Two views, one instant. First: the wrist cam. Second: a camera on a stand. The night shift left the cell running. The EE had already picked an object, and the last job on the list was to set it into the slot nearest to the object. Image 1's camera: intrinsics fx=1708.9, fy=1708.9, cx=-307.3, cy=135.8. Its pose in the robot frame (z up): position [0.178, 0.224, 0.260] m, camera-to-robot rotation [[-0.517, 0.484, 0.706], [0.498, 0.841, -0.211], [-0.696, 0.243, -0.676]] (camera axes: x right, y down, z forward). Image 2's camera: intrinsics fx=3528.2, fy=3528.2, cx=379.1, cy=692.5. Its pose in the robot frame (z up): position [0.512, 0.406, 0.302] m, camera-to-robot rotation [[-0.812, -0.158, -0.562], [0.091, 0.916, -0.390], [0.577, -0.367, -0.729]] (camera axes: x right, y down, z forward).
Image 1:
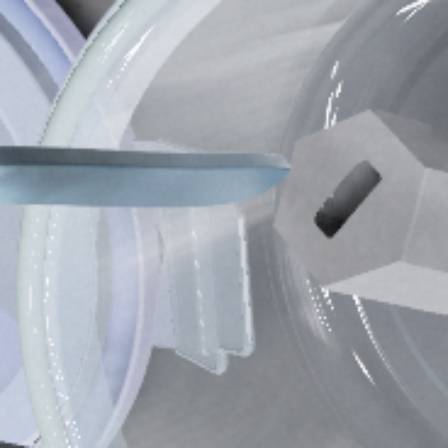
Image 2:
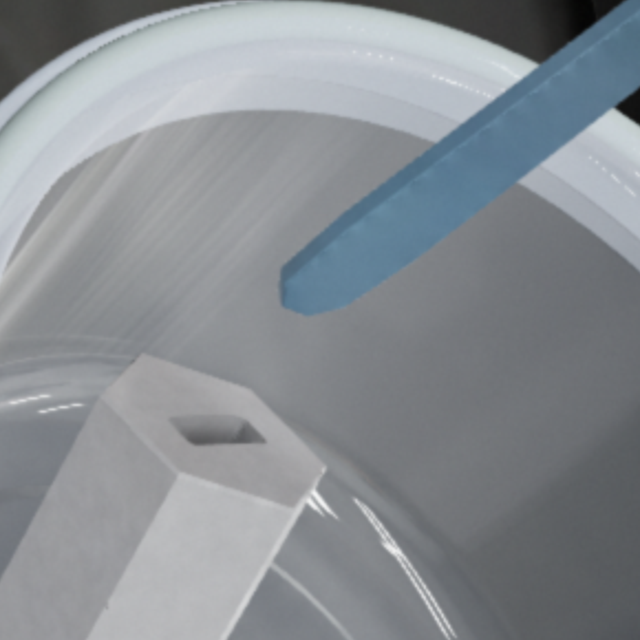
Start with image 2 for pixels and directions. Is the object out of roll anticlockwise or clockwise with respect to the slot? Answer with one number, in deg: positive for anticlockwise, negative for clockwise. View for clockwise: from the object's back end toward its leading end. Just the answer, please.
-15.7
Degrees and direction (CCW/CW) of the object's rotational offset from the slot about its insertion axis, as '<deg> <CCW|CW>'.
15.7 CW
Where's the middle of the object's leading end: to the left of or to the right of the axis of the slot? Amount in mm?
right, 0.4 mm
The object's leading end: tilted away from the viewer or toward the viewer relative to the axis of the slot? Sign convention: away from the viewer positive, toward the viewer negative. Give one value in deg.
7.0
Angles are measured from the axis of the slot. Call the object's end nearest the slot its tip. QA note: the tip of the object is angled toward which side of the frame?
Left
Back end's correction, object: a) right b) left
b
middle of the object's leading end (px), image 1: (269, 178)
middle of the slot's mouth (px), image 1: (346, 198)
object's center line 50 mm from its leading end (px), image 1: (106, 173)
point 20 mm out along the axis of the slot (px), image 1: (255, 175)
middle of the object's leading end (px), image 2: (290, 304)
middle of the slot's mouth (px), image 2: (216, 429)
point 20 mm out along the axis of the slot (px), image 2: (299, 281)
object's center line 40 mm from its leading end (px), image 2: (562, 86)
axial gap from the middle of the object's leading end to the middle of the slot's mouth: 17.3 mm
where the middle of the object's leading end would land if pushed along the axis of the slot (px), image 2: (219, 431)
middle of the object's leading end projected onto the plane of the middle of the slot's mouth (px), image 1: (348, 198)
